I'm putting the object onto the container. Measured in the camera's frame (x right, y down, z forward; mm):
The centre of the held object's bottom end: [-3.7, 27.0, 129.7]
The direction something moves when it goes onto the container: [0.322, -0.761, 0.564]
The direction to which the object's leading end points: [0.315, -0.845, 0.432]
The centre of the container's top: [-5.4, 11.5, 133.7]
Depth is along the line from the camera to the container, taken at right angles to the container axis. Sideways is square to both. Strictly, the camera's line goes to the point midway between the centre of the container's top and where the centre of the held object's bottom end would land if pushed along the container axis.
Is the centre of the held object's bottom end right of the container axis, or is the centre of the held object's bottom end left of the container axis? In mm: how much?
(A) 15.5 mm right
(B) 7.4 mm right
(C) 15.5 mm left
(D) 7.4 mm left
B

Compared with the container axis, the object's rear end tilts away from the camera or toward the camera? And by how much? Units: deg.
away, 9°

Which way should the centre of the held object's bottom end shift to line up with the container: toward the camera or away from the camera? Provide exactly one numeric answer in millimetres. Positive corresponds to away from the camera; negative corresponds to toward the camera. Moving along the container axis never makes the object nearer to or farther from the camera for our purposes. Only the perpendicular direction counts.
-4.6

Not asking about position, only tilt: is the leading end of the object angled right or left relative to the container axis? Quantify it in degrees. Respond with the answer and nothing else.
left, 2°
